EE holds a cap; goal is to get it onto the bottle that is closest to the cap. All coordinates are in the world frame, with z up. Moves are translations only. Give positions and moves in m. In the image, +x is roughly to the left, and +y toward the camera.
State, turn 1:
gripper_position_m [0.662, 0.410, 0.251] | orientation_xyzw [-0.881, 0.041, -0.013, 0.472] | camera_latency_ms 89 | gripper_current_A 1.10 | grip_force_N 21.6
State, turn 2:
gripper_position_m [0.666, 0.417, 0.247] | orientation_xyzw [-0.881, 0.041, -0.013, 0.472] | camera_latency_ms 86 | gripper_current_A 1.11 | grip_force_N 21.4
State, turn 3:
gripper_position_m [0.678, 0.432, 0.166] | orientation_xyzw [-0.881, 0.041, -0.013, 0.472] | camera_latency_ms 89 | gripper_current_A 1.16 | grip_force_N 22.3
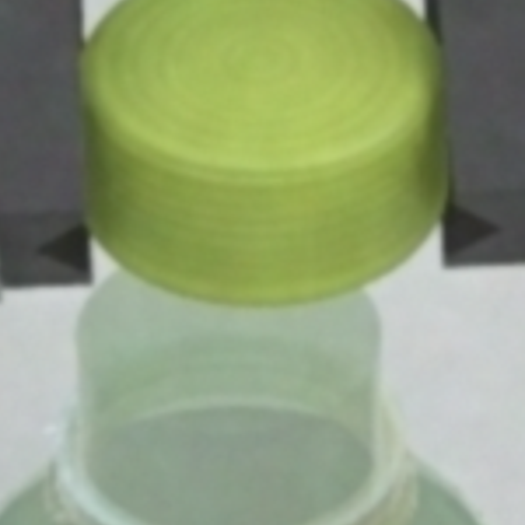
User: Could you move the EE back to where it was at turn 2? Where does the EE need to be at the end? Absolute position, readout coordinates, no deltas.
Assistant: [0.666, 0.417, 0.247]
